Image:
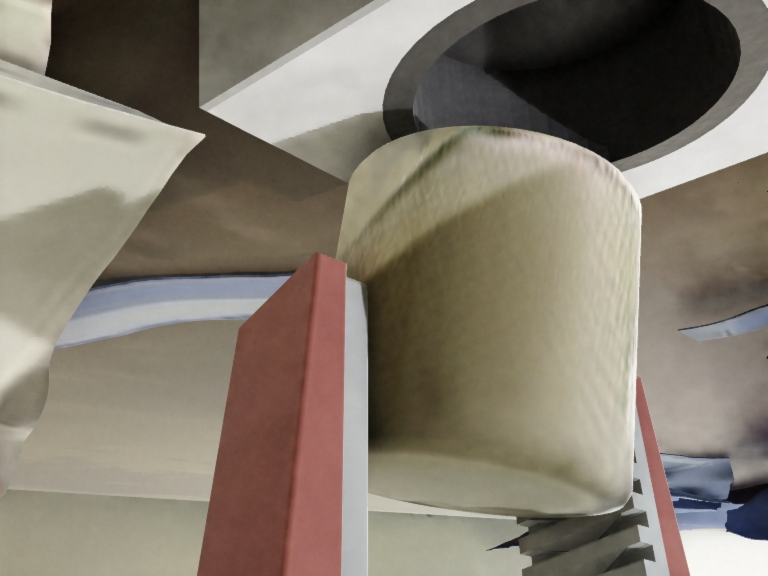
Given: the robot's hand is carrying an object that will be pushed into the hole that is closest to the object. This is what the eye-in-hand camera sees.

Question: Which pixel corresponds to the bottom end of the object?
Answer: [491, 201]
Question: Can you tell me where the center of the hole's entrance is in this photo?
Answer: [572, 96]
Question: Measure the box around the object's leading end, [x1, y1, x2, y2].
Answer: [350, 120, 641, 262]
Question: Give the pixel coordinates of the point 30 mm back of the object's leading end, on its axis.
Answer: [468, 423]
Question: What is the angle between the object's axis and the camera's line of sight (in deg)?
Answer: 61 degrees
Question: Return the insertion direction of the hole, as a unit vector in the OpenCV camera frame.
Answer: [-0.08, -0.93, 0.37]
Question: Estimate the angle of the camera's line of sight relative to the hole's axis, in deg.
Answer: 58 degrees
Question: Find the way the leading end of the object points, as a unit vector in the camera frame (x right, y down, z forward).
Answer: [0.14, -0.92, 0.37]
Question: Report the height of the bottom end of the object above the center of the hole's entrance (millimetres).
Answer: 6.9 mm
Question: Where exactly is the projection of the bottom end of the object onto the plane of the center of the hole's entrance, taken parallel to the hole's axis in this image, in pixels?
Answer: [485, 156]
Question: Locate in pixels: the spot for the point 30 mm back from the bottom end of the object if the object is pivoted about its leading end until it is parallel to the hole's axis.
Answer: [523, 425]
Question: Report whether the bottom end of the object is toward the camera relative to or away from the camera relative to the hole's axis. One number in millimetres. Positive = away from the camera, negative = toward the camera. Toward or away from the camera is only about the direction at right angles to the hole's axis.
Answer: 10.4
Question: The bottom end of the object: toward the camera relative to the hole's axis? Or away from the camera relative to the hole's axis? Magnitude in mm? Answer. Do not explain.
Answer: Away, 10.4 mm
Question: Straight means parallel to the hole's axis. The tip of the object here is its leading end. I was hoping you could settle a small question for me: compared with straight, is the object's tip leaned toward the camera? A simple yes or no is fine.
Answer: No
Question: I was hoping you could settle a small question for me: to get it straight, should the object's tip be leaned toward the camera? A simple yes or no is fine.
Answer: Yes
